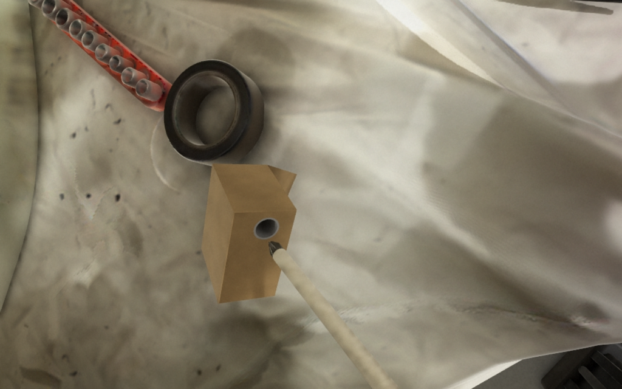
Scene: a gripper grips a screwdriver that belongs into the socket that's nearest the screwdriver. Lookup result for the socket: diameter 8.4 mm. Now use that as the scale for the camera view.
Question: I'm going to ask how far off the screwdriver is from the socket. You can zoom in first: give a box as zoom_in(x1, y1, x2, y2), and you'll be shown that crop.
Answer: zoom_in(200, 170, 350, 320)
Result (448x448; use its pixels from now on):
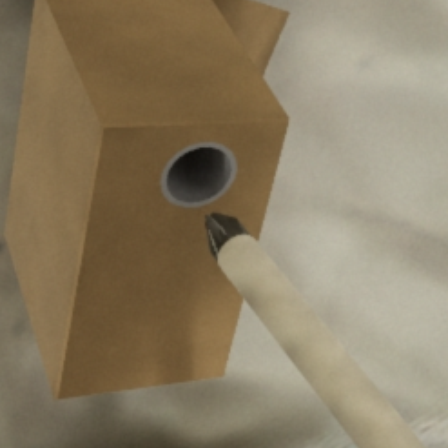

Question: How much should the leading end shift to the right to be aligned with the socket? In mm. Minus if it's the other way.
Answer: 1.2

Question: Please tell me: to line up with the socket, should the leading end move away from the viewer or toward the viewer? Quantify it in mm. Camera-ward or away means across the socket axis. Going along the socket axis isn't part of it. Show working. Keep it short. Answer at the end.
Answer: Leading end at [209, 217], socket at [199, 175]
Gap along the axis ≈ 13.2 mm
Pushed straight in, it lands at [174, 149]
Its miss has a component of 34.1 px toward the viewer
Scale that way ≈ 6.2 px/mm
Offset = 34.1 / 6.2 = 5.5 mm
=> 5.5 mm away

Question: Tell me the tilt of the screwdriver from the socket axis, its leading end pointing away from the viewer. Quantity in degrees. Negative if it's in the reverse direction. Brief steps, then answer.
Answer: If it were straight, the screwdriver would be seen about 44° from end-on
It's seen about 44° from end-on
Its tail end leans 44 - 44 = 0°
=> 0

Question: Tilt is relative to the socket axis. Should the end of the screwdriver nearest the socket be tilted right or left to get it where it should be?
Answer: right

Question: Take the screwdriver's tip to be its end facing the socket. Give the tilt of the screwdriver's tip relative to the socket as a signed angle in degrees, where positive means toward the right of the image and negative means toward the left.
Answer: -8°
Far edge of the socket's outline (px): [210, 197]
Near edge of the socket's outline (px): [187, 152]
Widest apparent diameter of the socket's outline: 68 px
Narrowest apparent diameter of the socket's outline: 51 px
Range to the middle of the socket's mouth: 15.1 cm
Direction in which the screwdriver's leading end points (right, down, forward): [-0.51, -0.46, 0.73]
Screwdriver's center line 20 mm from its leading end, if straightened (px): [272, 342]
